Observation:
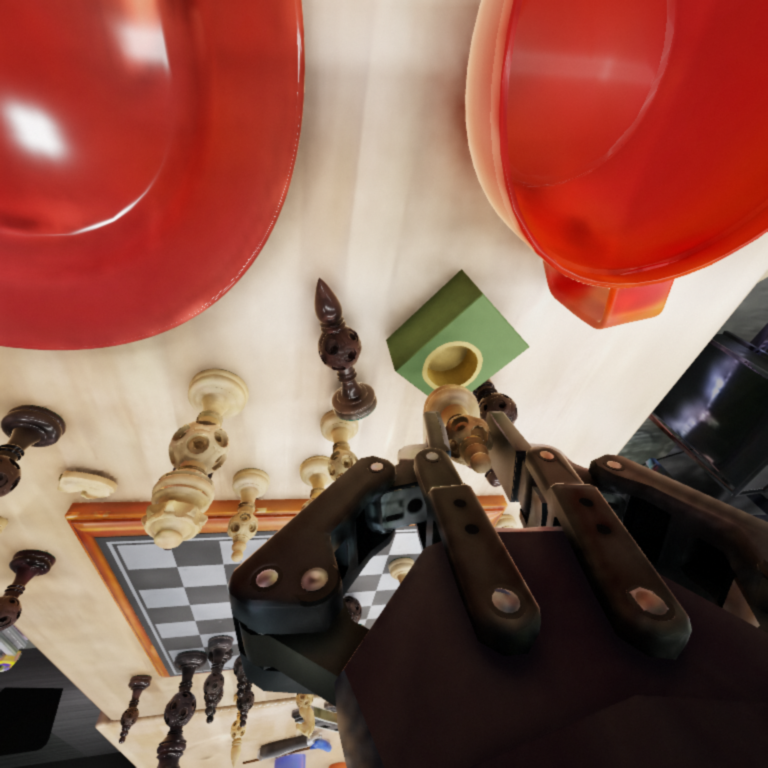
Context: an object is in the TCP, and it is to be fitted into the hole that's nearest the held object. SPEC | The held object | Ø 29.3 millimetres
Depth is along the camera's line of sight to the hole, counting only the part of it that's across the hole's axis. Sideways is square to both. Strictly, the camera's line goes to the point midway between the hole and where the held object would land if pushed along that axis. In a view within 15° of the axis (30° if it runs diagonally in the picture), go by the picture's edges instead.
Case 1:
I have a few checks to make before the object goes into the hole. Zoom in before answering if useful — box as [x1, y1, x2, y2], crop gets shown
[230, 320, 560, 650]
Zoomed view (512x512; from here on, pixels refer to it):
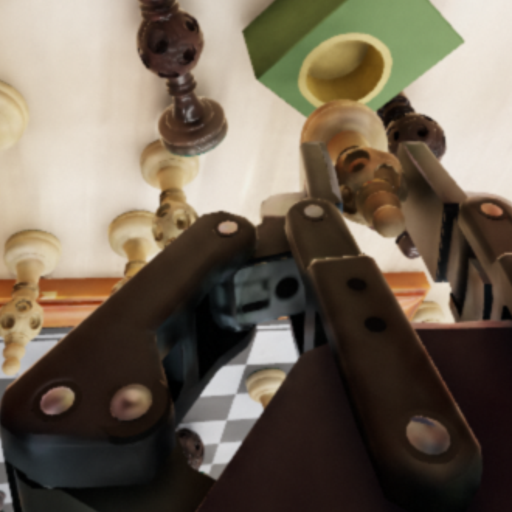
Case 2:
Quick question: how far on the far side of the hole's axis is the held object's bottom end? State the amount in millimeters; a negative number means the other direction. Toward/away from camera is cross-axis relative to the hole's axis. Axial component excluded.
+2.3
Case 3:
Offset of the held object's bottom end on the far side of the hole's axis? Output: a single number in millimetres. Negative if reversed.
+2.3
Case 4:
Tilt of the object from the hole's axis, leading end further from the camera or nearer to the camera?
Further
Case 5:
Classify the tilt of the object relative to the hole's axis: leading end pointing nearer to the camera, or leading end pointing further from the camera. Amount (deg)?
Further, 25 deg
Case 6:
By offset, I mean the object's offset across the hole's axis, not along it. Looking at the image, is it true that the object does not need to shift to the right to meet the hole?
No
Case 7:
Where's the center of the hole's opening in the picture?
x=345, y=73
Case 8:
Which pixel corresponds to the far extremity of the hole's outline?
x=357, y=101
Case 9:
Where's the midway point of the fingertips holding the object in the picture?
x=359, y=170
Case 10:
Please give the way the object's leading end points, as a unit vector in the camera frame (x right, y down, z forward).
[0.01, -0.25, 0.97]
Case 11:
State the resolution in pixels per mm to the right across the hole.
2.7
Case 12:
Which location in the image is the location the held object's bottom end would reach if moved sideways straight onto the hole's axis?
x=369, y=121
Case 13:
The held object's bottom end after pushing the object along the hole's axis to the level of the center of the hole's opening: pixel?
x=320, y=90
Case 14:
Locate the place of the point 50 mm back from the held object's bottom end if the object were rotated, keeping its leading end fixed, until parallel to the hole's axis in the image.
x=393, y=259
